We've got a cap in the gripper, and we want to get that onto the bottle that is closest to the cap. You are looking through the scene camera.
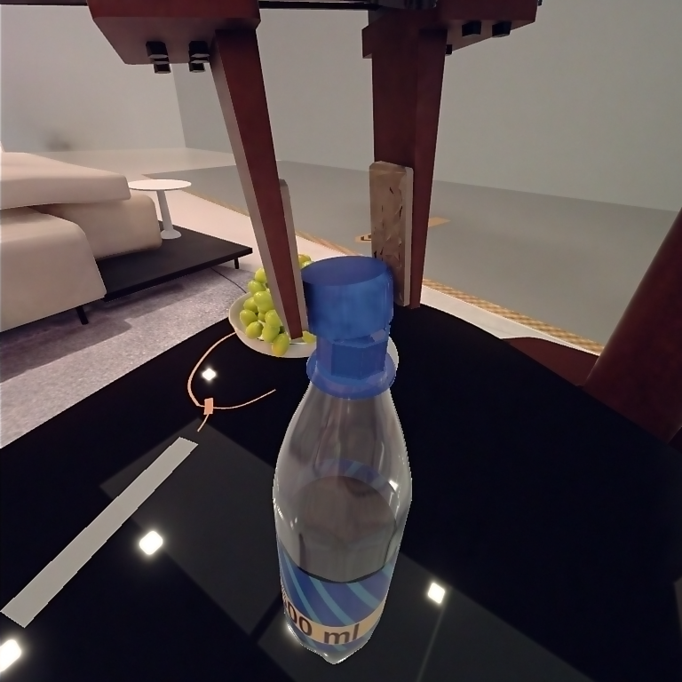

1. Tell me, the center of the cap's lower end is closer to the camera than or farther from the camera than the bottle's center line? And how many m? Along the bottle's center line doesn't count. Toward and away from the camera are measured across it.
Farther, 0.0009 m
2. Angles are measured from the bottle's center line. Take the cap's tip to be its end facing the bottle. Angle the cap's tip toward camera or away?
away
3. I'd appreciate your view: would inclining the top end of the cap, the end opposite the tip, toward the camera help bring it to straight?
Yes
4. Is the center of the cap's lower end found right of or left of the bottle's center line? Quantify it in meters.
Left, 0.0028 m
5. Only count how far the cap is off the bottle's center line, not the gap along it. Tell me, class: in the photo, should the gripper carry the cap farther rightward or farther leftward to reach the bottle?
It should carry it farther rightward.
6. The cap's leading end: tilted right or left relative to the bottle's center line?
Right
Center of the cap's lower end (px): (346, 316)
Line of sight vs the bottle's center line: 60°
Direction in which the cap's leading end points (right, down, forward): [0.09, 0.86, 0.50]
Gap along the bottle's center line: 0.0036 m
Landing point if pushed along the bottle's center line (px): (346, 325)
